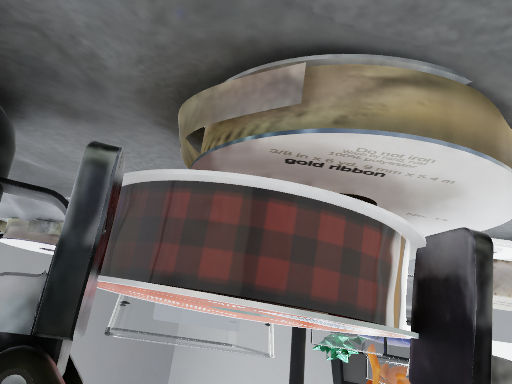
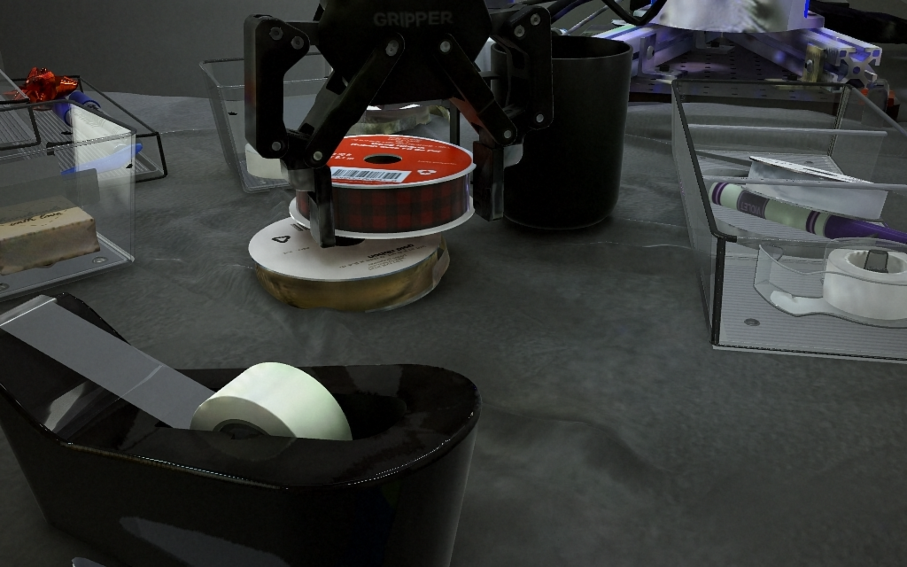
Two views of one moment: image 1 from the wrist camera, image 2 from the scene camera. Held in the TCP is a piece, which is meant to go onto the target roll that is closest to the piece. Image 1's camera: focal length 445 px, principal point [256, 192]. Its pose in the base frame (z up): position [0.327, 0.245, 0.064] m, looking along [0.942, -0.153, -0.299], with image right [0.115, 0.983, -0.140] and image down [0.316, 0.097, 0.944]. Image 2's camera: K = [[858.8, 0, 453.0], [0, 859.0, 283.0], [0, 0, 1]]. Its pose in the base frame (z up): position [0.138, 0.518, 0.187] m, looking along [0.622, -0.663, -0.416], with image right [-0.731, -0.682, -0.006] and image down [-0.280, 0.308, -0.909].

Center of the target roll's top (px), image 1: [299, 197]
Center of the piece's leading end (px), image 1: [257, 229]
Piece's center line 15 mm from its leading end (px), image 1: [249, 276]
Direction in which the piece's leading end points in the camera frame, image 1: [0.16, -0.94, 0.30]
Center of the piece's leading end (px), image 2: [383, 205]
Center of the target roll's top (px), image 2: [370, 232]
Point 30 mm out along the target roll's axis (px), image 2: [368, 177]
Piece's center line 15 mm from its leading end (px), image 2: [382, 178]
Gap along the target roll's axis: 11.0 mm
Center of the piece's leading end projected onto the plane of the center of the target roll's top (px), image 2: [384, 224]
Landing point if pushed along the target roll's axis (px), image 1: [262, 196]
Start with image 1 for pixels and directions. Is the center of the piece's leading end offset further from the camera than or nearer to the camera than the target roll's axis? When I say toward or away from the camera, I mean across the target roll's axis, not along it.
Further
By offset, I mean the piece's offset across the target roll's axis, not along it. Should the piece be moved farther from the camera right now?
No
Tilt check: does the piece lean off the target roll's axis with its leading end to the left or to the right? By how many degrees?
1° right
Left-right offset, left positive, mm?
11.7 mm
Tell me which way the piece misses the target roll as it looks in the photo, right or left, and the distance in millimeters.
Left, 11.7 millimeters
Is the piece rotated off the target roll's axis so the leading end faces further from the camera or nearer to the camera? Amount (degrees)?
0°
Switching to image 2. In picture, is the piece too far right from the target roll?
Yes
